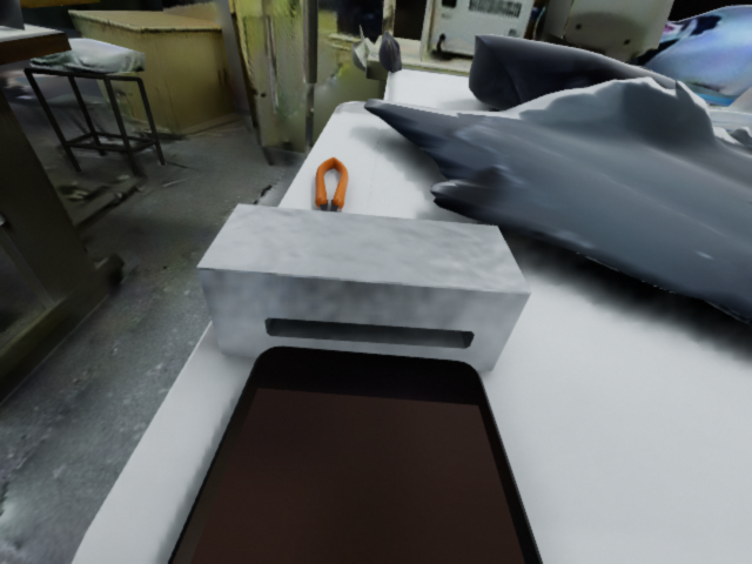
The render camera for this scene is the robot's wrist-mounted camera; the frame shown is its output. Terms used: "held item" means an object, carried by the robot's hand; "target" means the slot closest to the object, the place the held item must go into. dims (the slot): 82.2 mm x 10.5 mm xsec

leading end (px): (370, 359)
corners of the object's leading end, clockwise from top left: (272, 342), (467, 358), (462, 375), (273, 360)
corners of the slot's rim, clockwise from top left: (264, 317), (475, 331), (468, 348), (266, 335)
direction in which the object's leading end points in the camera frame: [0.01, -0.51, 0.86]
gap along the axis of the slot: 10 mm
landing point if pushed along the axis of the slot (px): (370, 339)
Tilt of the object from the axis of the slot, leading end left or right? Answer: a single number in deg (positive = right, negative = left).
1
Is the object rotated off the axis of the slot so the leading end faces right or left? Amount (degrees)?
right, 1 deg
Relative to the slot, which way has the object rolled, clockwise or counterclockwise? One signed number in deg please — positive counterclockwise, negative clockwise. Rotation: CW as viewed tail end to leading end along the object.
0
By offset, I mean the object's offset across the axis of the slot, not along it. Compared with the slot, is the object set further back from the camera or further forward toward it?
Further back
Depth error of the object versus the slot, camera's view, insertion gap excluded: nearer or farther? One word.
farther
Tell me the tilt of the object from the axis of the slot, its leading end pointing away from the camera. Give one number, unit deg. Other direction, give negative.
9
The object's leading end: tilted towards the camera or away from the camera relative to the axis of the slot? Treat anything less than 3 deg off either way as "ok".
away
